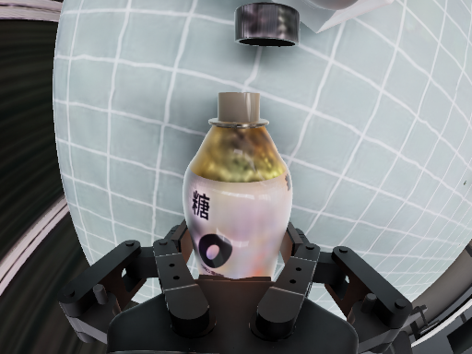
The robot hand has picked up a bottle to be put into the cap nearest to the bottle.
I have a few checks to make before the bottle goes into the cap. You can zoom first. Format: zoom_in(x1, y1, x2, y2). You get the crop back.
zoom_in(140, 0, 380, 240)
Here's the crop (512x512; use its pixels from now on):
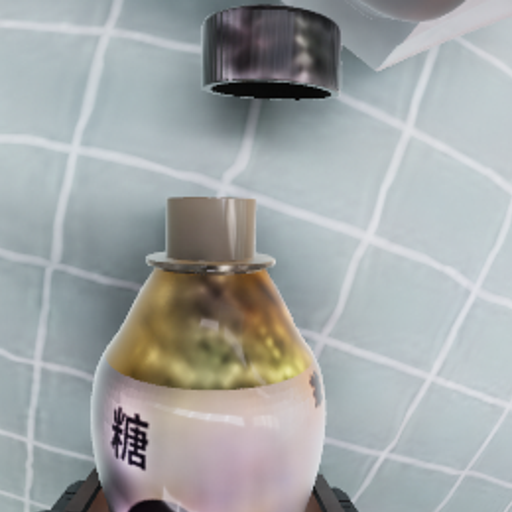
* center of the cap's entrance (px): (270, 90)
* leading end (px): (211, 197)
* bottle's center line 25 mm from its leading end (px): (210, 296)
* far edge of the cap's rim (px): (267, 98)
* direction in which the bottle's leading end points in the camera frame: [0.00, -0.92, -0.39]
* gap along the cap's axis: 26.6 mm
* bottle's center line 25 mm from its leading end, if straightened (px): (210, 293)
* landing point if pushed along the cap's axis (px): (211, 90)

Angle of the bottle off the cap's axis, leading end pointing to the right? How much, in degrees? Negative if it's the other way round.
0

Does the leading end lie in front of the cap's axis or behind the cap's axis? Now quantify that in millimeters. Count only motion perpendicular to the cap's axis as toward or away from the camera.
Hard to tell from this view: probably between 5.0 mm in front and 8.0 mm behind. A closer look or another angle would help.

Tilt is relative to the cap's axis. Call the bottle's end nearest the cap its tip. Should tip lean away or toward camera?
toward

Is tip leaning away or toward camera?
away
